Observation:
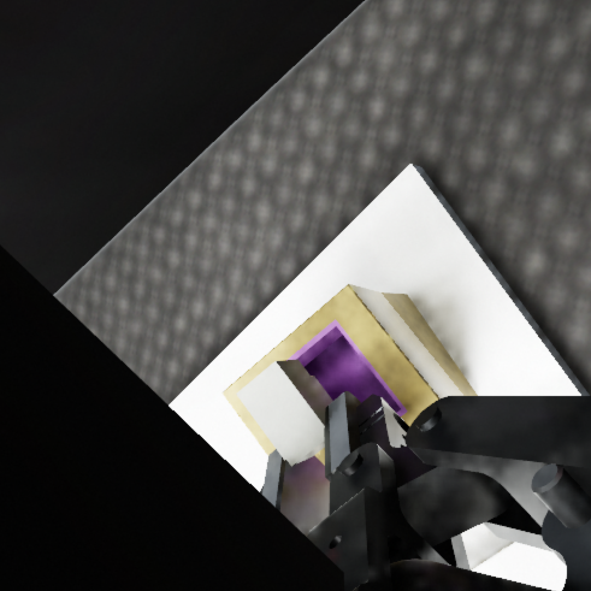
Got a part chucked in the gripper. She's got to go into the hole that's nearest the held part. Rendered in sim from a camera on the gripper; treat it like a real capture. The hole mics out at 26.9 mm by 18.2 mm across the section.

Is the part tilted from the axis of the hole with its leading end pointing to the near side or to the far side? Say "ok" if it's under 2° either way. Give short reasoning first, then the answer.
If it were straight, the part would be seen about 18° from end-on
It's seen about 18° from end-on
Its tail end leans 18 - 18 = 0°
=> ok
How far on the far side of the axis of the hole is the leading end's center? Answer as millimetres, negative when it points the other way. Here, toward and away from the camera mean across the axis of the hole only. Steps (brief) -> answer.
Leading end at (316, 404), hole at (341, 389)
Gap along the axis ≈ 0.7 mm
Pushed straight in, it lands at (317, 404)
Its miss has a component of 26.2 px to the far side
Scale that way ≈ 3.74 px/mm
Offset = 26.2 / 3.74 = 7.0 mm
=> 7.0
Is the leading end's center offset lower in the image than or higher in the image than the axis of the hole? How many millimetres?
Lower, 2.6 mm
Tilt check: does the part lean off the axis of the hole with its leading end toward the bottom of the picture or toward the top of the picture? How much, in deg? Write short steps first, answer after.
Leading end at (316, 404)
20 mm back along its center line: (291, 411)
If it were straight, that would be at (291, 410)
The difference has a component of 1.1 px toward the bottom of the picture
At about 4.31 px/mm, that's 1.1 / 4.31 = 0.3 mm
Its tail end leans asin(0.3 / 20) = 1° that way, so its leading end points toward the top of the picture
=> Up, 1°
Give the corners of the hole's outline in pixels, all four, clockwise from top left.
(283, 369), (335, 325), (401, 409), (346, 453)
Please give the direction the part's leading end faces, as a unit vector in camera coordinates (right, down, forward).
[0.29, 0.01, 0.96]
